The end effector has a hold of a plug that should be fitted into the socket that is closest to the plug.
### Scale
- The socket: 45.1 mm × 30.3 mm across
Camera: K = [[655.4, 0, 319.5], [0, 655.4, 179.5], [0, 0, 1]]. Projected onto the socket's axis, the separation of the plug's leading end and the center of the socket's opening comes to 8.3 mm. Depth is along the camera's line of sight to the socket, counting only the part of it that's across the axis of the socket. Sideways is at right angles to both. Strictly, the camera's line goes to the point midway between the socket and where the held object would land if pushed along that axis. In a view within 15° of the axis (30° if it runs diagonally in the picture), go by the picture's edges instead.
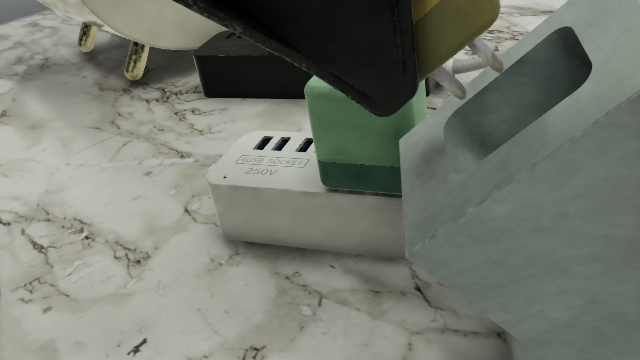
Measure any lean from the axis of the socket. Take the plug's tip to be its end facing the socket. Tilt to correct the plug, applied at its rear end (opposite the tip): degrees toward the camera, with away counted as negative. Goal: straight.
1.6°
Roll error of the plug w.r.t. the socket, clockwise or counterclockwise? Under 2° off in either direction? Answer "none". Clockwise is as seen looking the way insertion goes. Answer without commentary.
Clockwise
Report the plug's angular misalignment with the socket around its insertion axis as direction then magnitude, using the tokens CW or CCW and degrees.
CW 8.3
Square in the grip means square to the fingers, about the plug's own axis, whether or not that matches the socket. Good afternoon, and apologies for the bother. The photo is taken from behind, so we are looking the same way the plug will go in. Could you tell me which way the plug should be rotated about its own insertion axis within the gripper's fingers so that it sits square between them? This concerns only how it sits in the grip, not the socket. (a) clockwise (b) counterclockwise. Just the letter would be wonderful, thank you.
b
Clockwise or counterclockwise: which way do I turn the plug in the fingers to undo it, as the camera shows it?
counterclockwise
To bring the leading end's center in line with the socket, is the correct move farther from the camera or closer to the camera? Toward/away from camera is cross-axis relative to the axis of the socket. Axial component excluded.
Closer
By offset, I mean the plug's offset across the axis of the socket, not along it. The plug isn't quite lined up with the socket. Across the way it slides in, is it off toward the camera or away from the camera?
away
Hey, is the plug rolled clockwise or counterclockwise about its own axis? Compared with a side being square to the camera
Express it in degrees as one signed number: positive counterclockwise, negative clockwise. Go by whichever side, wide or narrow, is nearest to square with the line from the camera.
-23.9
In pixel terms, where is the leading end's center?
(482, 82)
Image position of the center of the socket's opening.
(509, 100)
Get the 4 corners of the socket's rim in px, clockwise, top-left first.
(441, 121), (567, 19), (598, 74), (450, 183)
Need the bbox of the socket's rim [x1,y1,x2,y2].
[441, 19, 598, 183]
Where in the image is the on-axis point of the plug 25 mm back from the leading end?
(416, 22)
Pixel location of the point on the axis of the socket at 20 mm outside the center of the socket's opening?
(459, 54)
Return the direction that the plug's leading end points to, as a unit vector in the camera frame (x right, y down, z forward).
[0.76, 0.56, 0.34]
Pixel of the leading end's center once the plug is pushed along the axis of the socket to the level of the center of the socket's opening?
(502, 100)
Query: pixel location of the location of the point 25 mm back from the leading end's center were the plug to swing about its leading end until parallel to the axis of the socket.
(418, 22)
